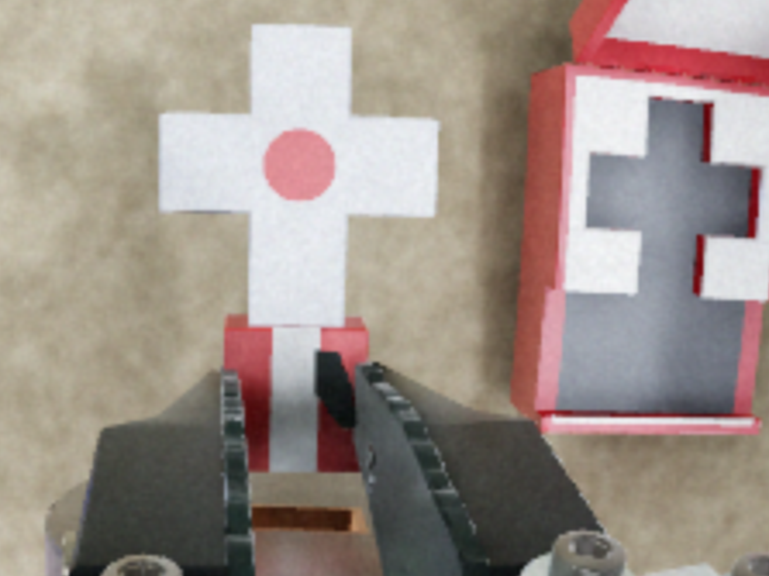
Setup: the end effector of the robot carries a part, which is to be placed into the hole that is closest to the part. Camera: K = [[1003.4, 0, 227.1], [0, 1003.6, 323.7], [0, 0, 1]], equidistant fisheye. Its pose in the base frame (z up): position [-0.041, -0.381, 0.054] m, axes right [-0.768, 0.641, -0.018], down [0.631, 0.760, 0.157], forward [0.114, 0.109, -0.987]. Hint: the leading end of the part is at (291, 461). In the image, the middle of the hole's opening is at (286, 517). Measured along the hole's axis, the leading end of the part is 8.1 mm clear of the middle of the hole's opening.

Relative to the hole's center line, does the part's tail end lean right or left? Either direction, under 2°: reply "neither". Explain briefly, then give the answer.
Leading end at (291, 461)
50 mm back along its center line: (300, 74)
If it were straight, that would be at (308, 76)
The difference has a component of 8.3 px left
At about 8.05 px/mm, that's 8.3 / 8.05 = 1.0 mm
Its tail end leans asin(1.0 / 50) = 1° that way, so its leading end points right
So: neither
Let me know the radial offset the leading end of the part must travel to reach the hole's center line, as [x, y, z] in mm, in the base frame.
[0.2, -0.2, -0.4]
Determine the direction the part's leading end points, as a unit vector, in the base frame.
[0.65, 0.76, -0.08]
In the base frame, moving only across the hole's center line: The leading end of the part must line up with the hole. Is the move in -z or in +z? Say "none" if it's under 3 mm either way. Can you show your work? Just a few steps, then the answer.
Move right ≈ -0.3 mm, along [-0.74, 0.67, 0.06]
Move away from the camera ≈ 0.4 mm, along [-0.04, 0.04, -1.00]
z: -0.3 × 0.06 + 0.4 × -1.0 = -0.4 mm
So: none
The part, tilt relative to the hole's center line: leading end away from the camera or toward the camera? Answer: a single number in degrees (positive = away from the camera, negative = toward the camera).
5
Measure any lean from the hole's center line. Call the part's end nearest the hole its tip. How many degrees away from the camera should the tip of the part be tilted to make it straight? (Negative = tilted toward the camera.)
-5°
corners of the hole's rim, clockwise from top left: (217, 504), (352, 509), (358, 531), (215, 526)
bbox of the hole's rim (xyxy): [215, 504, 358, 531]
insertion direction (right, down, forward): [-0.04, 0.99, 0.16]
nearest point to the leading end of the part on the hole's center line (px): (289, 460)
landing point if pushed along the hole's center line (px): (288, 518)
